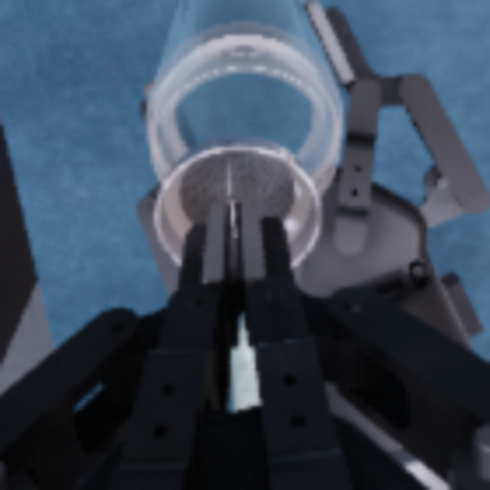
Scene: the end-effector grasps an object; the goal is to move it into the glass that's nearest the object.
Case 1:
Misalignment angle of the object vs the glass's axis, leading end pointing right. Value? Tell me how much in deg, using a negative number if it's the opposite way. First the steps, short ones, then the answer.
Leading end at [237, 193]
10 mm back along its center line: [237, 211]
If it were straight, that would be at [237, 210]
The difference has a component of 0.5 px right
At about 3.21 px/mm, that's 0.5 / 3.21 = 0.2 mm
Its tail end leans asin(0.2 / 10) = 1° that way, so its leading end points left
Final answer: -1
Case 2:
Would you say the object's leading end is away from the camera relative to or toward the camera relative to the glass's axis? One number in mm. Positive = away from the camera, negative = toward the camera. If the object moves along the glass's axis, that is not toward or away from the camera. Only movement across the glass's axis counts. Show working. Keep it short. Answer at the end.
Leading end at [237, 193], glass at [244, 152]
Gap along the axis ≈ 5.6 mm
Pushed straight in, it lands at [237, 185]
Its miss has a component of 32.1 px away from the camera
Scale that way ≈ 2.66 px/mm
Offset = 32.1 / 2.66 = 12.1 mm
Final answer: 12.1
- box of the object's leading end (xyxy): [172, 136, 301, 246]
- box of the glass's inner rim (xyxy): [160, 74, 330, 223]
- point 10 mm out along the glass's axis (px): [245, 167]
